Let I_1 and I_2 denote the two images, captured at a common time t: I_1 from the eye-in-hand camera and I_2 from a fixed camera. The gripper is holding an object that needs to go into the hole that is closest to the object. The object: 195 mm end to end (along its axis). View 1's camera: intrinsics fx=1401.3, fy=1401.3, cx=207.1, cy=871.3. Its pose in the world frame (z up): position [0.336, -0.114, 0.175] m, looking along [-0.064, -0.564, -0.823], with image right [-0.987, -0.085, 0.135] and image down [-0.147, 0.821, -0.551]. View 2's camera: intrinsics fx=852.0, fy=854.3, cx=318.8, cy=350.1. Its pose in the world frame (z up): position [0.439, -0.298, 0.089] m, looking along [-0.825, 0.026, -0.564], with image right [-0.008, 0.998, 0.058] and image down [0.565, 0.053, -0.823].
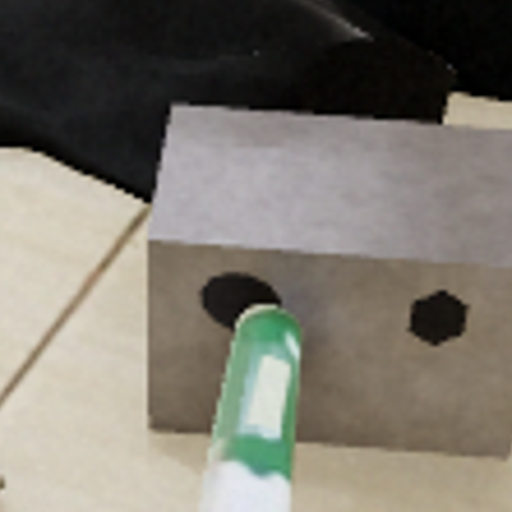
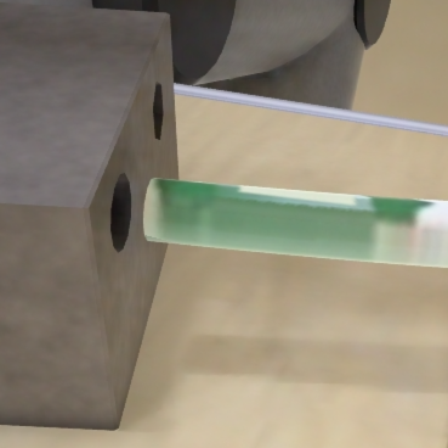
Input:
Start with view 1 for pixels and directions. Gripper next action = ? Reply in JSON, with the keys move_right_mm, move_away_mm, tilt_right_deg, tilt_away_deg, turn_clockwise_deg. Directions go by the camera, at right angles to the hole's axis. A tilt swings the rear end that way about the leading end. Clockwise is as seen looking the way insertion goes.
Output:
{"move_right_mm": -5.2, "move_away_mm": -2.0, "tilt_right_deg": 1, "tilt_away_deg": -1, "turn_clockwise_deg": 0}
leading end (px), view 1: (270, 328)
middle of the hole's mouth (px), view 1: (241, 303)
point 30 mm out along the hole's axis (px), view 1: (227, 419)
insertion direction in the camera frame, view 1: [0.09, -0.82, 0.56]
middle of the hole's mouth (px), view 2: (121, 213)
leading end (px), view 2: (150, 209)
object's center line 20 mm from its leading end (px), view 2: (286, 220)
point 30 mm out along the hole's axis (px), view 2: (334, 225)
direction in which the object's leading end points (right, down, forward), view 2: [-1.00, -0.08, -0.03]
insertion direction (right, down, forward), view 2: [-1.00, -0.05, -0.03]
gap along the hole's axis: 3.0 mm
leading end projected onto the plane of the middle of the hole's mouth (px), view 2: (129, 208)
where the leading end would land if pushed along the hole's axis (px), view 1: (271, 317)
